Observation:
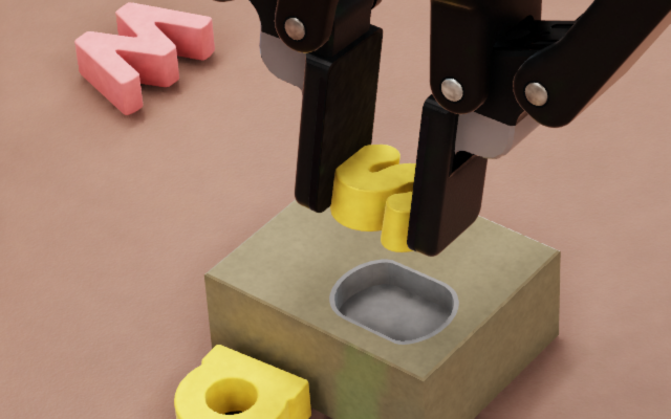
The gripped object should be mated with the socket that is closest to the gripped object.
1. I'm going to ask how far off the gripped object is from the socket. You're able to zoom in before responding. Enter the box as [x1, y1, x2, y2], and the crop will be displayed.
[290, 139, 570, 419]
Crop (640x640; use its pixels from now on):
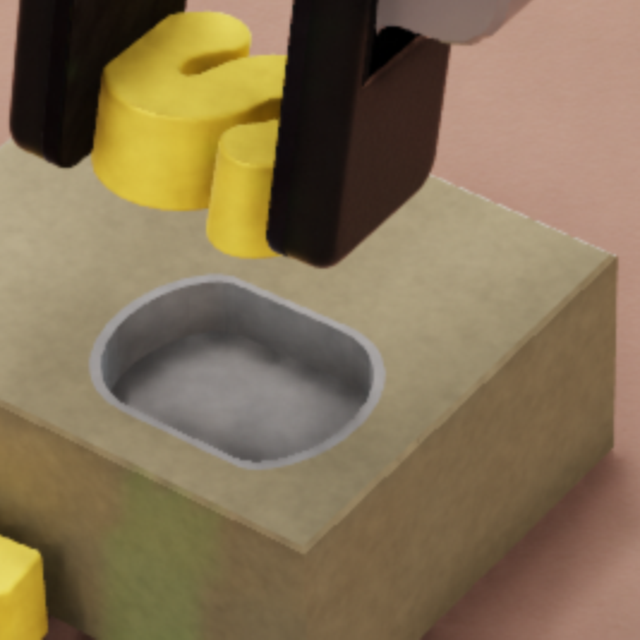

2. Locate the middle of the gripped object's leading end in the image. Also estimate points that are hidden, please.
[221, 180]

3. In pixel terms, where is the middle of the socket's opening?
[236, 369]

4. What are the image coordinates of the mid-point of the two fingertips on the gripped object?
[220, 165]

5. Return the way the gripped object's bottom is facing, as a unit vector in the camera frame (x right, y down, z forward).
[-0.11, 0.81, 0.57]

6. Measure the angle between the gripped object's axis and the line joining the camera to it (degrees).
55 degrees

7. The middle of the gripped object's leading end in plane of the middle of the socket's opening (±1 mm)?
no

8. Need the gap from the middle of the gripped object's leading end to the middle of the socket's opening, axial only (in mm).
23 mm

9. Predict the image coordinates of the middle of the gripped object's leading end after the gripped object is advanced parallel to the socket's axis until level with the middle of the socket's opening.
[228, 360]

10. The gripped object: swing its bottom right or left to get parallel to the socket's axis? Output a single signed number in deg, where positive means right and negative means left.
+9

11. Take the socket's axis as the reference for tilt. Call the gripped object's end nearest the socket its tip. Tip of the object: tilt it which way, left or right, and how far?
9° to the right

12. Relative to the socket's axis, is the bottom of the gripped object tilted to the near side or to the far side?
near side

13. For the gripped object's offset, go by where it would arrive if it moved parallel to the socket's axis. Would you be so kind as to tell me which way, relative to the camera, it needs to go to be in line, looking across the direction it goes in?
Toward the camera

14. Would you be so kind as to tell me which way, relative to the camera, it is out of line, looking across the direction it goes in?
Away from the camera
